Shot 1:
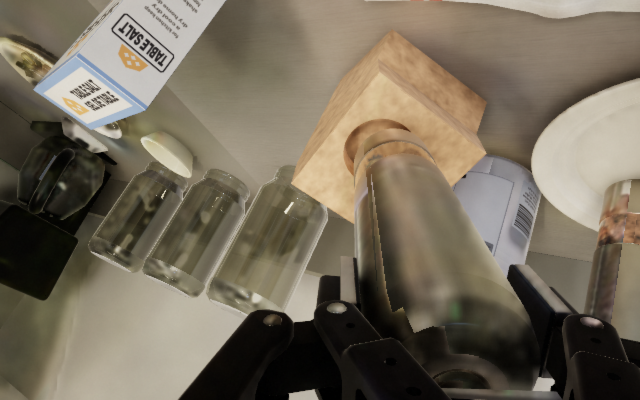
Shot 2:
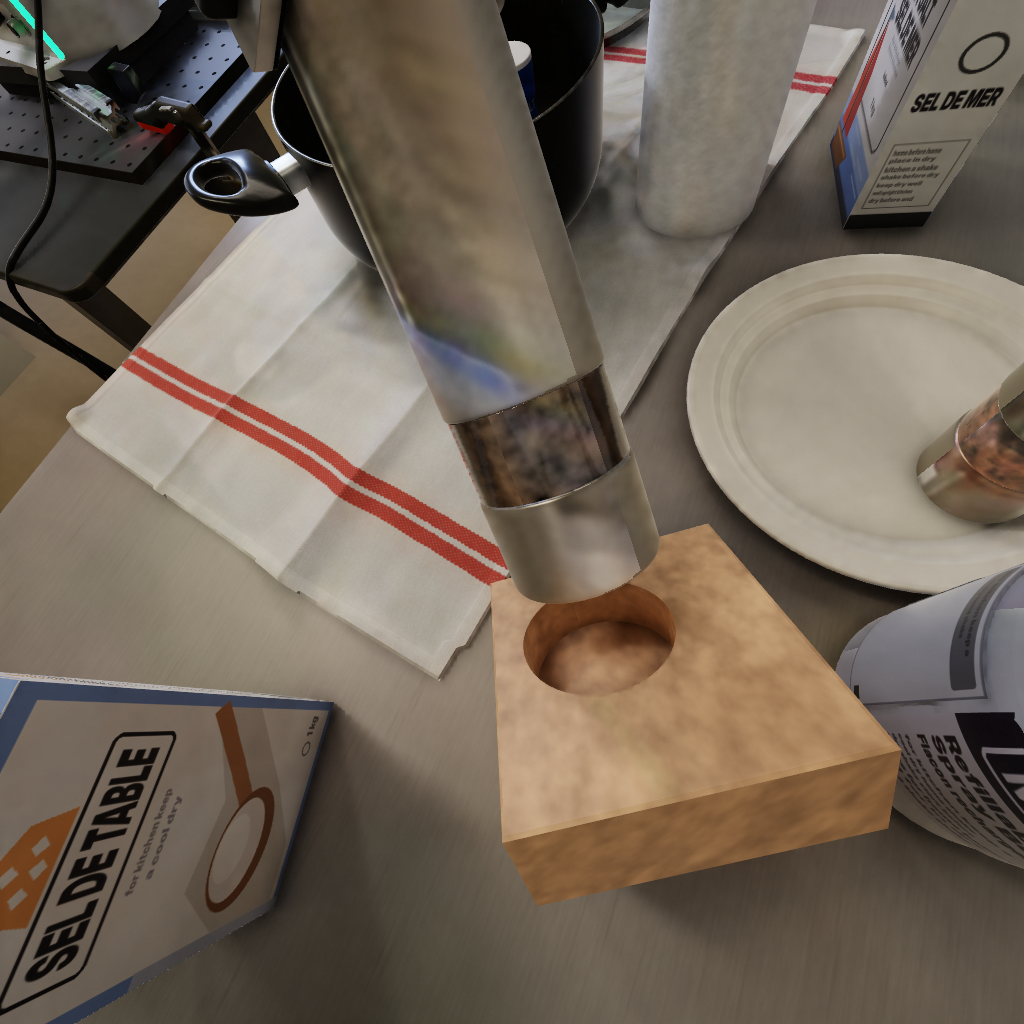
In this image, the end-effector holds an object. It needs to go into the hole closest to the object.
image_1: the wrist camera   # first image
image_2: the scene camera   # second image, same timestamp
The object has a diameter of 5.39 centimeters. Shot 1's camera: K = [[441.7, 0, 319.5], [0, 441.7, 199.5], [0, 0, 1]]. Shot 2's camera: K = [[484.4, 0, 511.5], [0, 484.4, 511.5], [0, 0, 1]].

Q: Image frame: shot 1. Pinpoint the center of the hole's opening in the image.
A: (380, 153)
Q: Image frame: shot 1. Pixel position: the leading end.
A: (391, 165)
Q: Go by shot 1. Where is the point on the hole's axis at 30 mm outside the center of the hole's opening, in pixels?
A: (381, 172)
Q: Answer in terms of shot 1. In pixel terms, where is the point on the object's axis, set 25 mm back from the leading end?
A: (394, 176)
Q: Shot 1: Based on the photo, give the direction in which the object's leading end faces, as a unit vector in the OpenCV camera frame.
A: [0.07, -0.37, 0.93]
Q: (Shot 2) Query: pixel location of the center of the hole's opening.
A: (596, 631)
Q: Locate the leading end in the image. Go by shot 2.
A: (585, 560)
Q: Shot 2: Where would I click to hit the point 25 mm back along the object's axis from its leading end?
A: (563, 499)
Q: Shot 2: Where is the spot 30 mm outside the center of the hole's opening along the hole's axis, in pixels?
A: (579, 569)
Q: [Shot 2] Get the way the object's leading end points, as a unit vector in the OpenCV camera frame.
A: [0.36, 0.87, 0.33]
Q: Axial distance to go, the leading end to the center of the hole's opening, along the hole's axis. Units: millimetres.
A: 27.3 mm
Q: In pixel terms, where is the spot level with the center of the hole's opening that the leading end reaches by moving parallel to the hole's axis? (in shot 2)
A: (600, 616)
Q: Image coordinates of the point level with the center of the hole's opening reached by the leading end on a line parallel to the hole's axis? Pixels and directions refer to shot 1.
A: (389, 149)
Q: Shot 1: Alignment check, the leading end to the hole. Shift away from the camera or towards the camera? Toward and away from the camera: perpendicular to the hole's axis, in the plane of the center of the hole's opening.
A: away
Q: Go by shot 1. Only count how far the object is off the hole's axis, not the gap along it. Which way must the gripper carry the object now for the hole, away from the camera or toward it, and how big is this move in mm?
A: Away from the camera, 3.2 mm.
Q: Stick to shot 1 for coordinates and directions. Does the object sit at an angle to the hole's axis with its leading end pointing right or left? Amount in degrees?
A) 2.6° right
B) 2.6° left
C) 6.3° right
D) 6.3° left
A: B
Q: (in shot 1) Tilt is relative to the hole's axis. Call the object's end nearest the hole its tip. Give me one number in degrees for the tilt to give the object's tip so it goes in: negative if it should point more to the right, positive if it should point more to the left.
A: -2.6°
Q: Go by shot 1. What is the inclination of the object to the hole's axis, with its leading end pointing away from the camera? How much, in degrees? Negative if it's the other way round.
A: +9.6
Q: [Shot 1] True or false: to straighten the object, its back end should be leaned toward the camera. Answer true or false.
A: false
